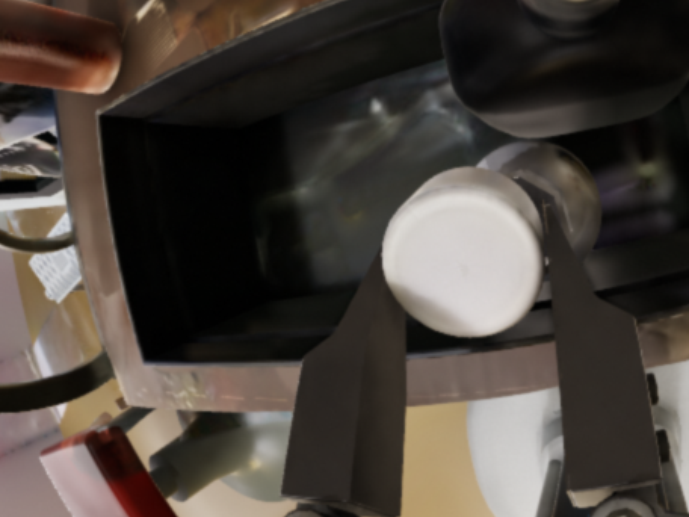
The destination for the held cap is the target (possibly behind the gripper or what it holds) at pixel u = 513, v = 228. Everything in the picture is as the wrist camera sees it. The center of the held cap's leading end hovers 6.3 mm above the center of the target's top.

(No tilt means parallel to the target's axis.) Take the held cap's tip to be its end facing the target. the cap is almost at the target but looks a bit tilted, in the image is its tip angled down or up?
its tip is angled up.
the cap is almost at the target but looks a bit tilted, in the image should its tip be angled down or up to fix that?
its tip should be angled down.
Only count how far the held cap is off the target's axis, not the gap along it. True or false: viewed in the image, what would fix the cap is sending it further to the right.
True
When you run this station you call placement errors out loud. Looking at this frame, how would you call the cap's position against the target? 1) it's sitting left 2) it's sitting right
1
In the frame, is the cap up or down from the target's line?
It's down from the line in the frame.
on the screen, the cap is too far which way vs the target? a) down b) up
a
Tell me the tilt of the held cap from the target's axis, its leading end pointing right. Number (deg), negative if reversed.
-7
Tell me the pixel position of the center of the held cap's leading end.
(473, 236)
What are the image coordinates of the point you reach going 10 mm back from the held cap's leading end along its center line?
(468, 252)
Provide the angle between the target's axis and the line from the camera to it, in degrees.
11
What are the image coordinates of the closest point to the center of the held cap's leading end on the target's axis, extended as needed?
(510, 232)
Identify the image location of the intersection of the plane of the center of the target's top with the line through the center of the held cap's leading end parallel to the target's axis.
(478, 232)
